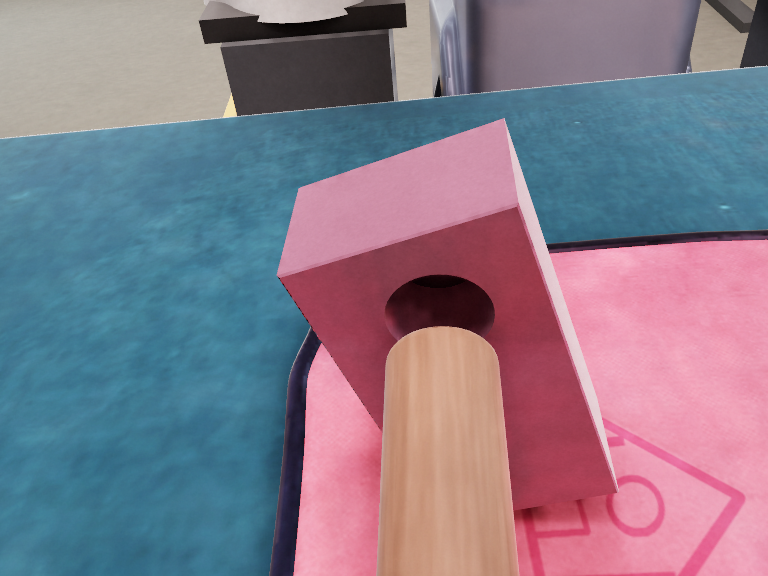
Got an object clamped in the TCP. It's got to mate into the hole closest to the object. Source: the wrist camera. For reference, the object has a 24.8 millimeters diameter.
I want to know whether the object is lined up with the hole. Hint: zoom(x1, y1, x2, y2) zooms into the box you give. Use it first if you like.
zoom(220, 156, 640, 576)
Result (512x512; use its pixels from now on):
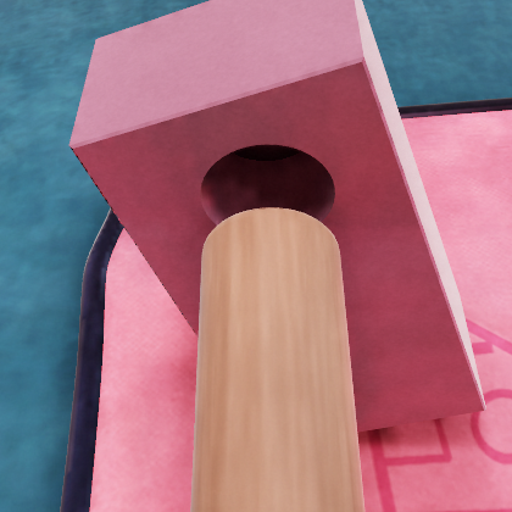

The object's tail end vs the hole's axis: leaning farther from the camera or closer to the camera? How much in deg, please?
farther, 5°

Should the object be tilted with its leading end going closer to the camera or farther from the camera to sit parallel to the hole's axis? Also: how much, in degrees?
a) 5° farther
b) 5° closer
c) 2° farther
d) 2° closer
a

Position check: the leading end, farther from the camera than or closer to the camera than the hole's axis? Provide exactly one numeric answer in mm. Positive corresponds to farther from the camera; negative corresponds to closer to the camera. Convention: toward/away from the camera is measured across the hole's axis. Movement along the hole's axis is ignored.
+1

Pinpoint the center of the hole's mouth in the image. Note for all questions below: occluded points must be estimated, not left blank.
[267, 195]

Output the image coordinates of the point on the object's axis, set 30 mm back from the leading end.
[274, 394]

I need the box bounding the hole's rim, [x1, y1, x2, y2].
[200, 144, 334, 241]

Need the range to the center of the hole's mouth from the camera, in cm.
16.4 cm

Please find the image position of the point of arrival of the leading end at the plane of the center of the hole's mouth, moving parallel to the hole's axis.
[269, 197]

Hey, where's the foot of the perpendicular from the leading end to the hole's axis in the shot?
[268, 242]
